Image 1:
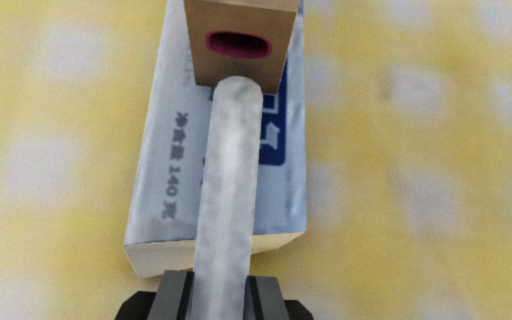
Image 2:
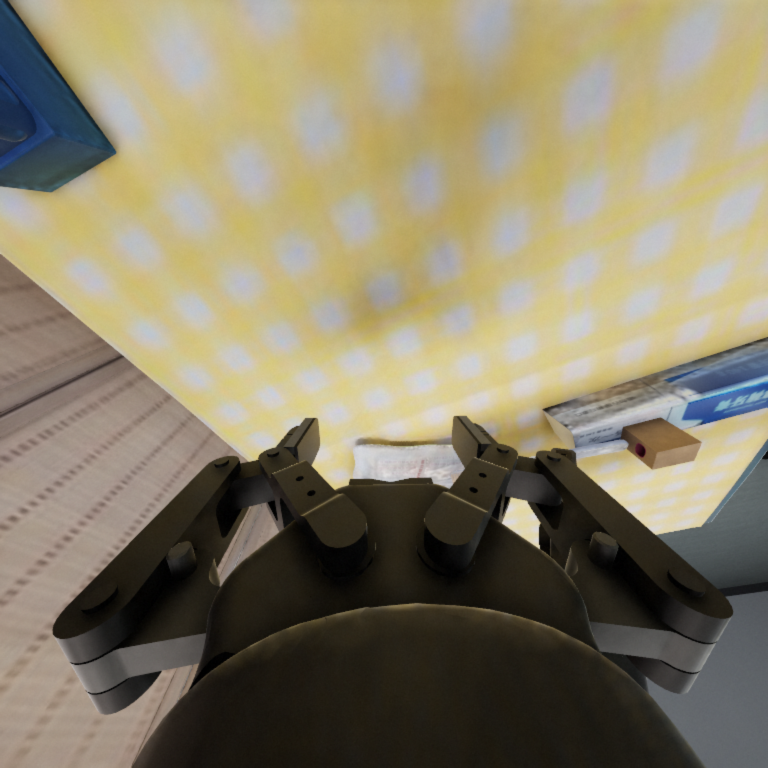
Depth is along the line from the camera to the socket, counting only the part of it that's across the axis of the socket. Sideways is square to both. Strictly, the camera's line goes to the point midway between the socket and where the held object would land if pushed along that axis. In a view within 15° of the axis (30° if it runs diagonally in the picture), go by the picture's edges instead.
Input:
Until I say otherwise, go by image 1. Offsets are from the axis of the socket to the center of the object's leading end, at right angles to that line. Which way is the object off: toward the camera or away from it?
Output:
Away from the camera, 11.0 mm.

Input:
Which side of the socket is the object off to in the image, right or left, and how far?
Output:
Right, 1.7 mm

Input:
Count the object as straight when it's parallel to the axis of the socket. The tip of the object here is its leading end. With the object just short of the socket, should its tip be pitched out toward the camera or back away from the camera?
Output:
Back away from the camera

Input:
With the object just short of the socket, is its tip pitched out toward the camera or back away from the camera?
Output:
Out toward the camera

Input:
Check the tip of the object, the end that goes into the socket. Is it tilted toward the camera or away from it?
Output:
Toward the camera
